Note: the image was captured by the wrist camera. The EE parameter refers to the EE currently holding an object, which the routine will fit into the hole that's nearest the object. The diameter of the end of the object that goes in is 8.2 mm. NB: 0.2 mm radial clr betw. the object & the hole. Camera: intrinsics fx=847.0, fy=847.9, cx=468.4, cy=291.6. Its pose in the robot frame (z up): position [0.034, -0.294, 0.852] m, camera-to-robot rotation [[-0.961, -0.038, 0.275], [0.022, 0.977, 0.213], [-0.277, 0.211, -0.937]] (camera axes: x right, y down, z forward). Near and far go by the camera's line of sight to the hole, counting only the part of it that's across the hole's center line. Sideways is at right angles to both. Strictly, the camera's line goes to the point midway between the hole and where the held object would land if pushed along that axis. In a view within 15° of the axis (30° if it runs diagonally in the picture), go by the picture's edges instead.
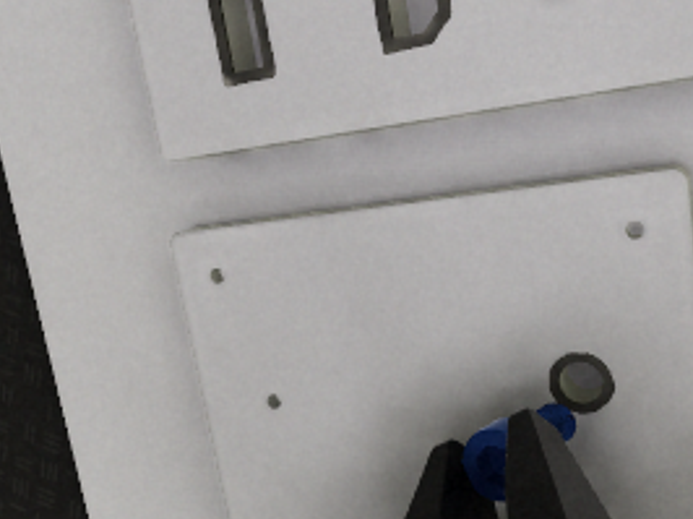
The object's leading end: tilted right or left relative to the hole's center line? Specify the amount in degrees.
12° right
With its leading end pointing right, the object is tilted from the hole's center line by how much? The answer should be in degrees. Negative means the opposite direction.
12
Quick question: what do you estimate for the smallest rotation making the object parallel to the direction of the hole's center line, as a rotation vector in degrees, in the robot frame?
[-4, -12, 0]
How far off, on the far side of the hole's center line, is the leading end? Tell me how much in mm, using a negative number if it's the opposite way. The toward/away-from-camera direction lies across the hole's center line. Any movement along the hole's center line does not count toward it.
9
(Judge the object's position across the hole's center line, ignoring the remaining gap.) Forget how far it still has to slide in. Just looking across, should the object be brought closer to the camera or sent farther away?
closer
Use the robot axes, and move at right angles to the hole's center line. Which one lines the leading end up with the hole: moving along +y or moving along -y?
-y
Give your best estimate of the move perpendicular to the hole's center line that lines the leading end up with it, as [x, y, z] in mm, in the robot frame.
[-4.4, -7.8, 0.0]
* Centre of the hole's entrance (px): [580, 383]
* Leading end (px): [556, 422]
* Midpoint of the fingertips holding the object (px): [493, 439]
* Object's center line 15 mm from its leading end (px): [526, 444]
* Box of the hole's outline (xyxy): [558, 361, 603, 404]
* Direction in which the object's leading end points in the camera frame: [0.46, -0.13, 0.88]
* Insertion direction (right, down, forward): [0.28, -0.21, 0.94]
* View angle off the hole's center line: 20°
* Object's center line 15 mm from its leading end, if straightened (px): [542, 452]
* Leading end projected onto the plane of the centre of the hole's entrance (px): [558, 418]
